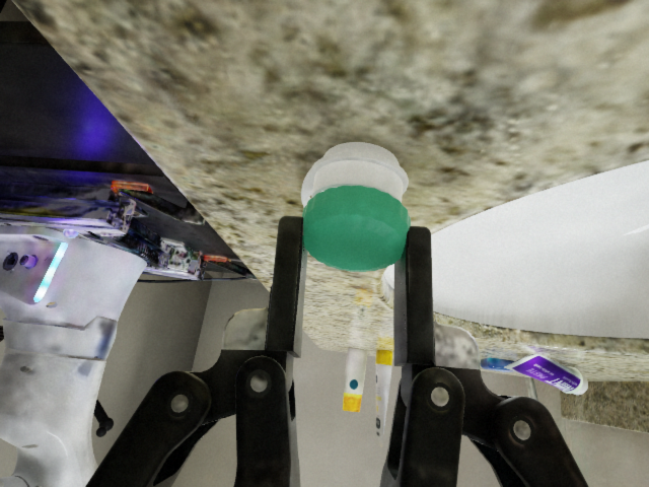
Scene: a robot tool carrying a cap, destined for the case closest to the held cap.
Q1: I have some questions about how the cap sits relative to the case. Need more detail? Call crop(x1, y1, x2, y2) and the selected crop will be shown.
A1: crop(250, 130, 450, 330)
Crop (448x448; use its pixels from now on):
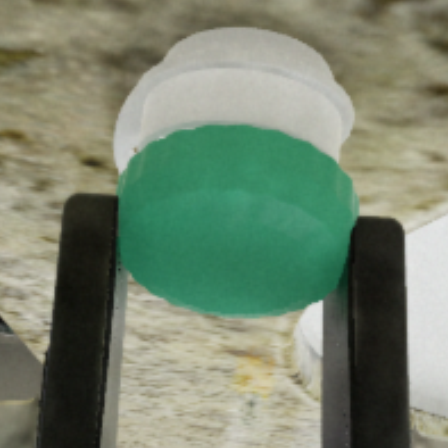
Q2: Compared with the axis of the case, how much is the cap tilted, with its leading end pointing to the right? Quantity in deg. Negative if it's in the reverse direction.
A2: -1
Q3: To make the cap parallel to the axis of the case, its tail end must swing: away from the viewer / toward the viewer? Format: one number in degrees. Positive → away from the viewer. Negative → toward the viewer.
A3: 15
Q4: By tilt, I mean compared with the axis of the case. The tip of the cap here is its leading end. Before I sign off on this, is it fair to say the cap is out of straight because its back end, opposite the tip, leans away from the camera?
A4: No
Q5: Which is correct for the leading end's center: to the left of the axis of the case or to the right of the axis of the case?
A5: Right
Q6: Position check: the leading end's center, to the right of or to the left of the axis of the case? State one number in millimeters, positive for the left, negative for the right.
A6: -0.7
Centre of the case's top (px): (235, 168)
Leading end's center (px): (236, 205)
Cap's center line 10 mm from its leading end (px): (229, 267)
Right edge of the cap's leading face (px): (358, 218)
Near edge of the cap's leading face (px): (246, 122)
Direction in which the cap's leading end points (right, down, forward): [0.13, -0.82, 0.56]
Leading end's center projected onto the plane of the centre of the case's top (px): (240, 168)
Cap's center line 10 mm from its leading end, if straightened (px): (227, 276)
